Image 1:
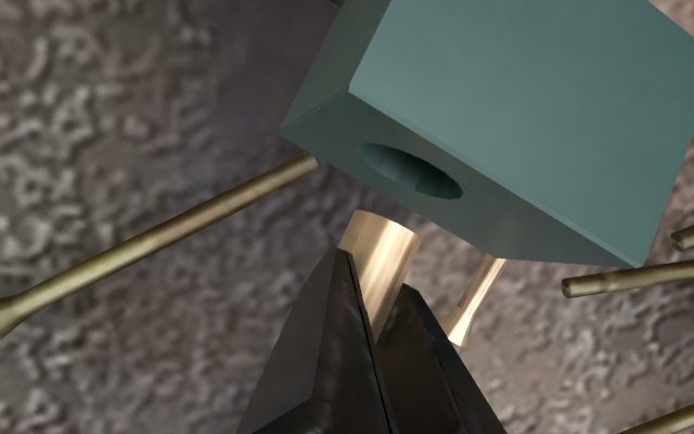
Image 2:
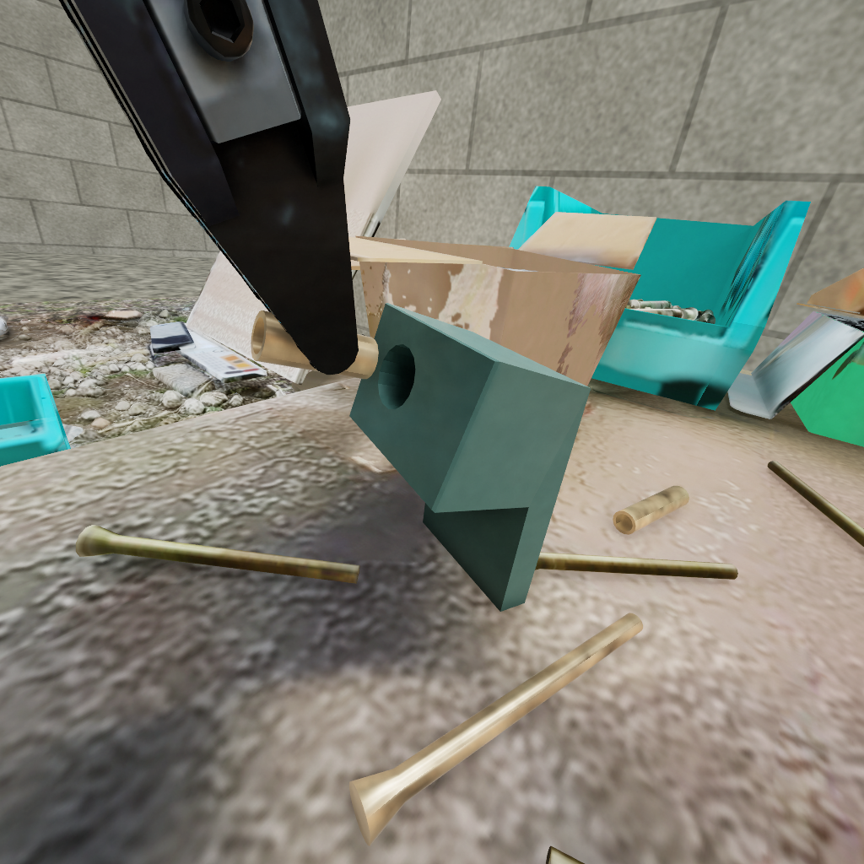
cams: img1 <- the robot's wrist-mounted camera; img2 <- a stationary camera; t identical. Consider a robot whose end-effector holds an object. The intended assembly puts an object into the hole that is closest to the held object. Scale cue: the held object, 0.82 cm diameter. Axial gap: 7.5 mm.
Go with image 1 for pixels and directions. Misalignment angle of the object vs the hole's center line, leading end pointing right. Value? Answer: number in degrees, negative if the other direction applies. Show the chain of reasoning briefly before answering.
Leading end at (388, 226)
10 mm back along its center line: (351, 306)
If it were straight, that would be at (350, 306)
The difference has a component of 0.8 px right
At about 8.98 px/mm, that's 0.8 / 8.98 = 0.1 mm
Its back end leans asin(0.1 / 10) = 1° that way, so its leading end points left
Final answer: -1
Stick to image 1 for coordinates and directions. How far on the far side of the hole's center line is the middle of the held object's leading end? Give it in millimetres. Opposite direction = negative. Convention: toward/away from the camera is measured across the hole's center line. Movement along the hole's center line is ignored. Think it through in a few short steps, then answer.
Image 1: leading end at (388, 226), hole at (408, 172)
Image 2: leading end at (367, 358), hole at (395, 377)
Let g be the gap along the axis, d the offset away from image 1's camera, and s the offset to the right in image 1
s ≈ 0.4 mm
In image 1 it looks 6.5 mm out along the axis: 0.96 g + 0.27 d = 6.5
In image 2 it looks -2.5 mm across the axis (down is positive): 1.0 d - 0.09 s = -2.5
Solving: g = 7.5 mm, d = -2.5 mm
Final answer: -2.5
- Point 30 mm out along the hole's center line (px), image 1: (299, 407)
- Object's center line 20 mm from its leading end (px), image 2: (262, 336)
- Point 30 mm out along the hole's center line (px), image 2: (244, 346)
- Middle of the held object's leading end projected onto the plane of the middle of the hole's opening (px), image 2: (398, 365)
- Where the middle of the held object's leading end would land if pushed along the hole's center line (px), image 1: (414, 168)
